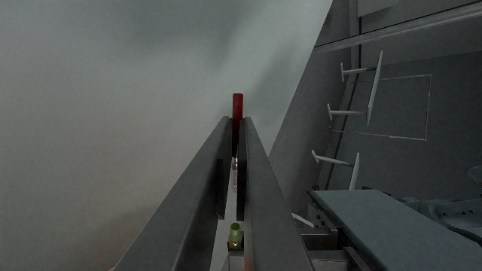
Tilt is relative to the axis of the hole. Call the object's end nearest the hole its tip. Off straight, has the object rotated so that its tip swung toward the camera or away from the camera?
Away from the camera
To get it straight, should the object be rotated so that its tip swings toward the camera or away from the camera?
Toward the camera
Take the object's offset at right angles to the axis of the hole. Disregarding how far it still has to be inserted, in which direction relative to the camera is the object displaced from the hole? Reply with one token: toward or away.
toward
